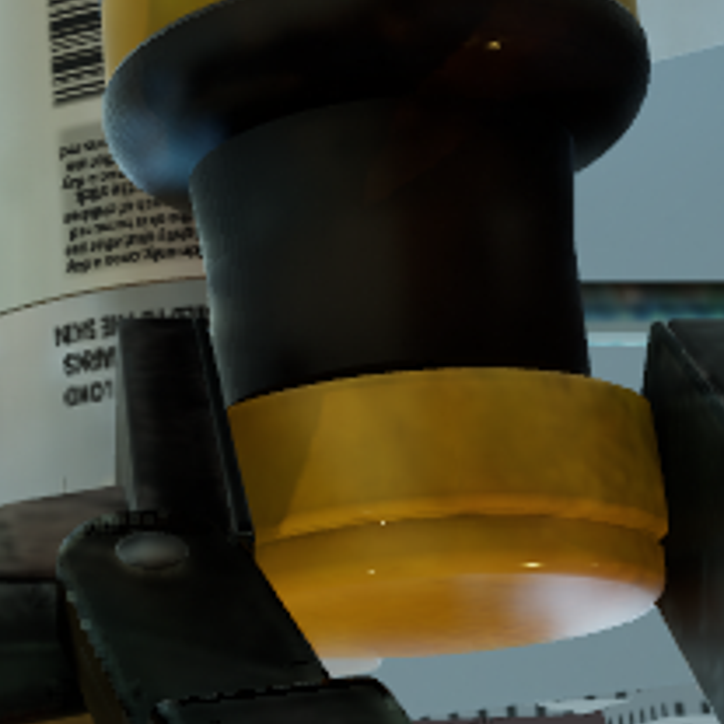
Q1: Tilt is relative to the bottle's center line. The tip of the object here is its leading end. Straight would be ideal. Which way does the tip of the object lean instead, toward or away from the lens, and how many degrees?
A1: Away from the lens, 2°

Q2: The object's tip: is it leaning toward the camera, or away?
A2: away
